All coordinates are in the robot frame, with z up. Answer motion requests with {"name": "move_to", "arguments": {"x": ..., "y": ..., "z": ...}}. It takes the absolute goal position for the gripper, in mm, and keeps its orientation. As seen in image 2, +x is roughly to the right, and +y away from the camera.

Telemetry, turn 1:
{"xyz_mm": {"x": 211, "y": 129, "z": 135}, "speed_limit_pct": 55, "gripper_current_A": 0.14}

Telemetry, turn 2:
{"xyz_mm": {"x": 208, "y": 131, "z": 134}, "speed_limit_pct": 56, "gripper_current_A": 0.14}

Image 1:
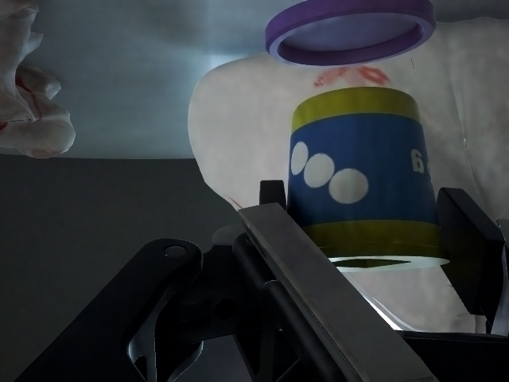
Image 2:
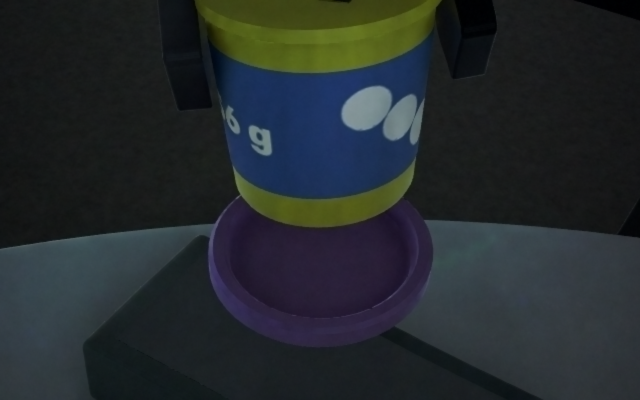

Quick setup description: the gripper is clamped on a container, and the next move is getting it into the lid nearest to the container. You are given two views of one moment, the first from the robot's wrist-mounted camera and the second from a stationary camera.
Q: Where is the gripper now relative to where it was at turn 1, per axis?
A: {"x": -3, "y": 2, "z": -1}

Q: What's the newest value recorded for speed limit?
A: 56%

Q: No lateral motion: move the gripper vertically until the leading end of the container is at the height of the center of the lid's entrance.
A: {"name": "move_to", "arguments": {"x": 208, "y": 131, "z": 113}}
